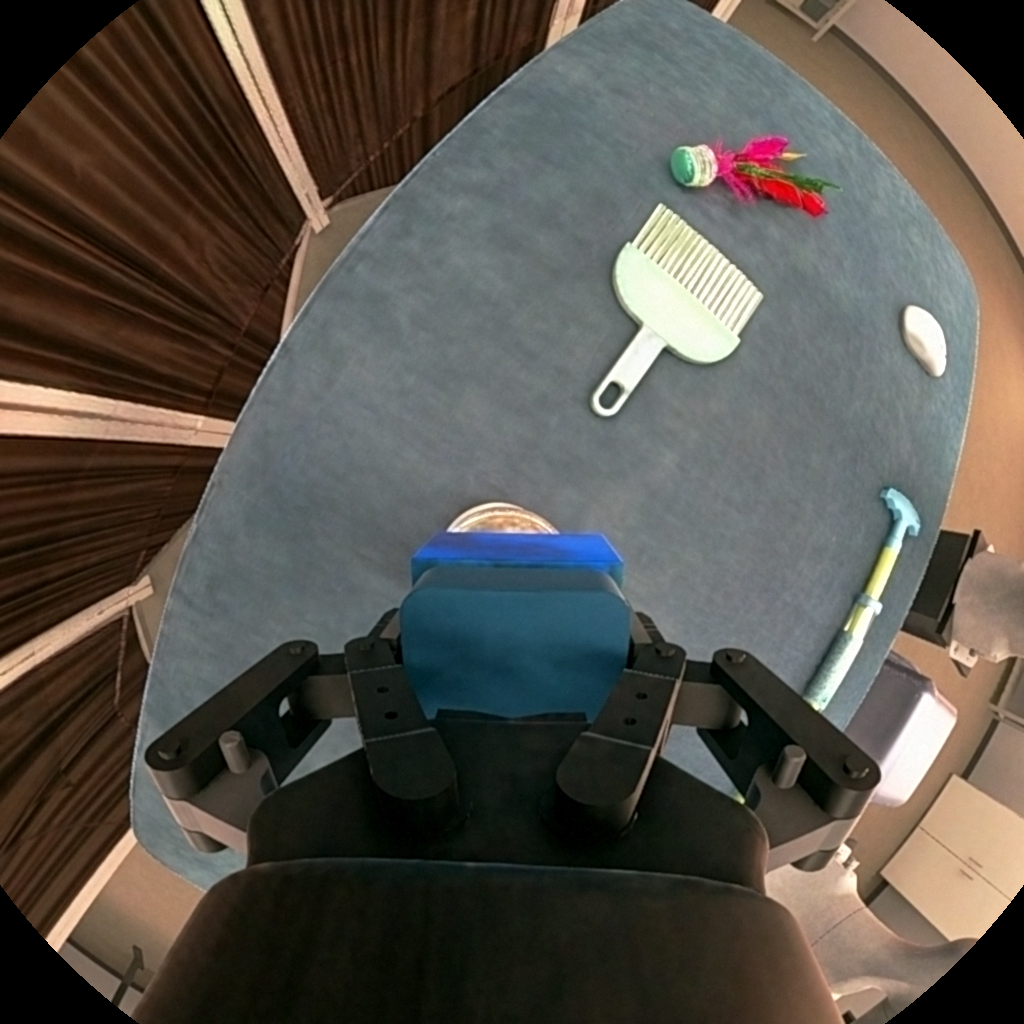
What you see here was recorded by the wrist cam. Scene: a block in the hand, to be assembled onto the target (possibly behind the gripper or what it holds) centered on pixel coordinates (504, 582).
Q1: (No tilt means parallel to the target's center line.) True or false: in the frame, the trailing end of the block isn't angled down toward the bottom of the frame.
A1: False
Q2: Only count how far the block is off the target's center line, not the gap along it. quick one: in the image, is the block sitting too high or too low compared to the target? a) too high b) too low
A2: a
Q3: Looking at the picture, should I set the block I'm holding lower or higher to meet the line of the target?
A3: lower
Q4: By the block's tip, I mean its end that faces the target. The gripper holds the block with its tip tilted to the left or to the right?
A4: The tip is tilted to the right.
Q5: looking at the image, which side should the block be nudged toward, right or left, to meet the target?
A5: right
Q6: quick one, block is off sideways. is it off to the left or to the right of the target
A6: to the left
